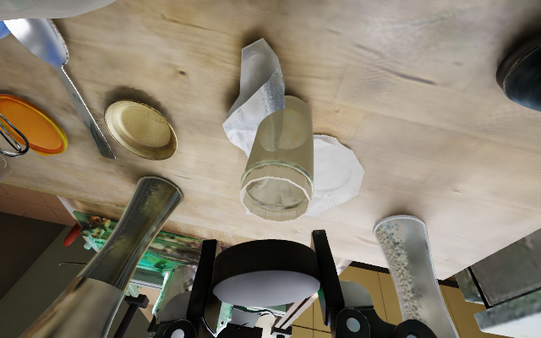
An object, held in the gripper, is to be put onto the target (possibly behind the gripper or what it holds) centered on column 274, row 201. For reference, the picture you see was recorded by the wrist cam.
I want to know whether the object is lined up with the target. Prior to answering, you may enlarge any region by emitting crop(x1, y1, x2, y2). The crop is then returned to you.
crop(120, 128, 330, 338)
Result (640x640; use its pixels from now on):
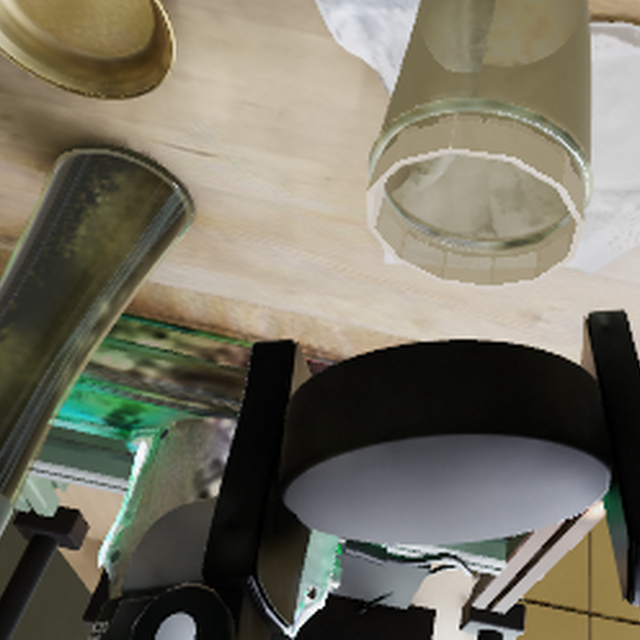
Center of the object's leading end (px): x=445, y=412
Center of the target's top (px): x=472, y=225
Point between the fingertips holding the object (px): x=443, y=343
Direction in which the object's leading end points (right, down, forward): [-0.05, -0.71, 0.71]
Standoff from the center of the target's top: 39 mm
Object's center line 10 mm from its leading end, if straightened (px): x=435, y=475
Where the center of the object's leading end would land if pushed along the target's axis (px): x=474, y=225
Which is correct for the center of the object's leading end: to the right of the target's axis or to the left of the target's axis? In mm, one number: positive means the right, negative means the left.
0
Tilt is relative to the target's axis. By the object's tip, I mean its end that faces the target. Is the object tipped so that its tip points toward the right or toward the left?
Its tip points toward the left.
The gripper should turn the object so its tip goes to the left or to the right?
So the tip goes to the right.
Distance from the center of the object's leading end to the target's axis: 1 mm
